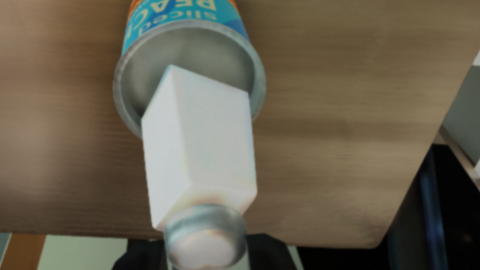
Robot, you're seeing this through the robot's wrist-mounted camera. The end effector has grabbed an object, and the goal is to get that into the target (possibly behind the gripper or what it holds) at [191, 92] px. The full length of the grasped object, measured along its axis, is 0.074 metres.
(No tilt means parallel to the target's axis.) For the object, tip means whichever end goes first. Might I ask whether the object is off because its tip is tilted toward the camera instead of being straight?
Yes

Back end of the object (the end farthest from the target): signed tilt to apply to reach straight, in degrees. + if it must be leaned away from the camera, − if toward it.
-7°

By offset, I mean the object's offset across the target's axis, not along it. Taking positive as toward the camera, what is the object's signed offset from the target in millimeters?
-3.8 mm

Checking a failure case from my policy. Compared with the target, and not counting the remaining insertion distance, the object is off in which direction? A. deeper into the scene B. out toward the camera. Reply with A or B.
A

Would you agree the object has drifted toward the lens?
No
